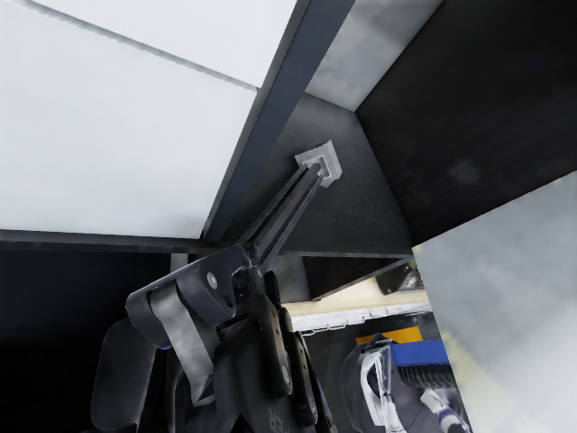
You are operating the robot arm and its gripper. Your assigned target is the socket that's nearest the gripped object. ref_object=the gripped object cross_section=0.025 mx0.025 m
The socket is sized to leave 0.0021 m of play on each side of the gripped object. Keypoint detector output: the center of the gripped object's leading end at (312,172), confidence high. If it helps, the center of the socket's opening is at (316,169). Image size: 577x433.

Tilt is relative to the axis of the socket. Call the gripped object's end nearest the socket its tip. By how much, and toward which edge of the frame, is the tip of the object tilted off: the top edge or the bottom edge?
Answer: 9° toward the top edge
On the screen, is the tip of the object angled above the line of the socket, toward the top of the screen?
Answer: Yes
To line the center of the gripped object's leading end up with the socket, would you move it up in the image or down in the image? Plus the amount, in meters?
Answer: 0.000 m
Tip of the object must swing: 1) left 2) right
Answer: 1
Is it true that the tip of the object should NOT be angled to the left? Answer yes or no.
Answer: no
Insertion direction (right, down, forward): [0.33, -0.46, 0.82]
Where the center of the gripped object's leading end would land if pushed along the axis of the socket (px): (315,169)
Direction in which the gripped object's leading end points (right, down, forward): [0.39, -0.57, 0.72]
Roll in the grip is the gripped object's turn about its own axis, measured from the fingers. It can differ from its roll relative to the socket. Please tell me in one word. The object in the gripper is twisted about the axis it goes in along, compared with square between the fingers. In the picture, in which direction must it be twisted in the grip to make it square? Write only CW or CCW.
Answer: CCW
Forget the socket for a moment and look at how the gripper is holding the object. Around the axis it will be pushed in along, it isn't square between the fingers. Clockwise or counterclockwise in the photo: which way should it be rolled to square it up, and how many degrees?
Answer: counterclockwise, 9 degrees
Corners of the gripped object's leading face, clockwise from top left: (301,164), (319,162), (323,180), (306,181)
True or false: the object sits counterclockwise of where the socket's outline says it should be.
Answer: False.
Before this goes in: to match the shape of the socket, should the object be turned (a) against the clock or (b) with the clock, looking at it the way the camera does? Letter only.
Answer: a
